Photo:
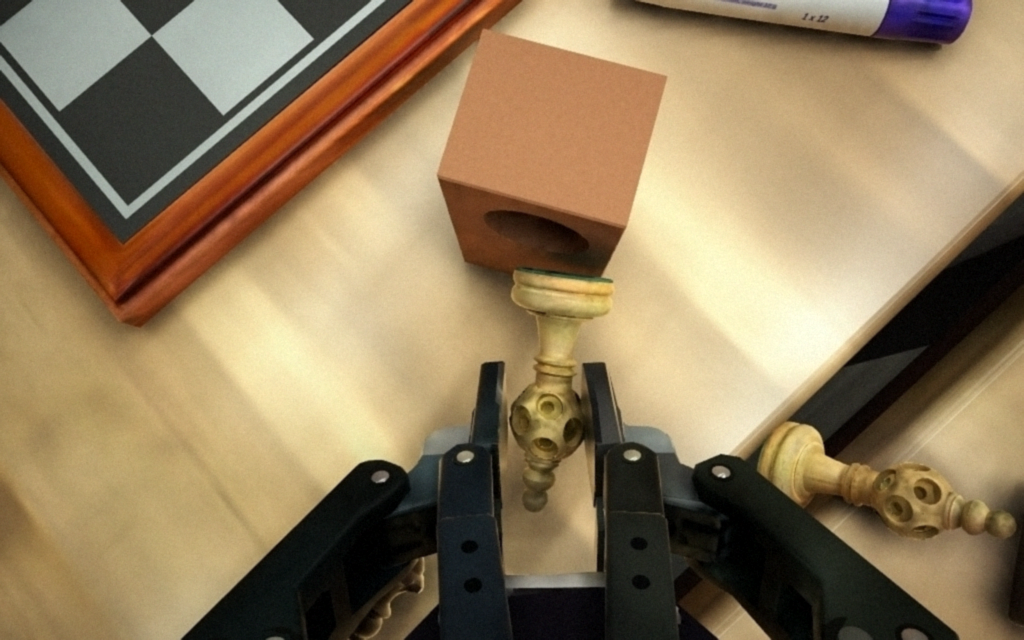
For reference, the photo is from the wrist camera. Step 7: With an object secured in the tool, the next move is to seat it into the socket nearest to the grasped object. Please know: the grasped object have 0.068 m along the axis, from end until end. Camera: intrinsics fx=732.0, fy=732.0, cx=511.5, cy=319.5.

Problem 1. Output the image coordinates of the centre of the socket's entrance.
[535, 233]
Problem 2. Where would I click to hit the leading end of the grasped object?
[564, 272]
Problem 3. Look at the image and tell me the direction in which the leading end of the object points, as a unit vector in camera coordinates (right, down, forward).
[0.12, -0.99, -0.09]
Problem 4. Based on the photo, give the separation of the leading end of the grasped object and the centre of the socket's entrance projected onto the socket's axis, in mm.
5.2 mm
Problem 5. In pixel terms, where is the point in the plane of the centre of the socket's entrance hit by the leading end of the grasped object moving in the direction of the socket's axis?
[569, 254]
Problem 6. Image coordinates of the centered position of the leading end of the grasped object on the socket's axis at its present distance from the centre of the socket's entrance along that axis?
[529, 251]
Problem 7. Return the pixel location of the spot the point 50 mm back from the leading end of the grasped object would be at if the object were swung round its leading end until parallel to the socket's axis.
[514, 451]
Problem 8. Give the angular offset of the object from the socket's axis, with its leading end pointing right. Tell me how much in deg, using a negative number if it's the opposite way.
-9
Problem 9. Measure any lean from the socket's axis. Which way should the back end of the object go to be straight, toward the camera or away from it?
Toward the camera, by 14°.
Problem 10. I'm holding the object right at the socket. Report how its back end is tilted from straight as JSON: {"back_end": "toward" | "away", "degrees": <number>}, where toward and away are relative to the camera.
{"back_end": "away", "degrees": 14}
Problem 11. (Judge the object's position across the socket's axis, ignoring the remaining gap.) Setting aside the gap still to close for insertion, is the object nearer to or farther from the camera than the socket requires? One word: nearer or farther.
farther
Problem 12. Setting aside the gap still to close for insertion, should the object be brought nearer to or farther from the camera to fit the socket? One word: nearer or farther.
nearer
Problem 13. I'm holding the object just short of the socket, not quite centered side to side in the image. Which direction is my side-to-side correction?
Leftward.
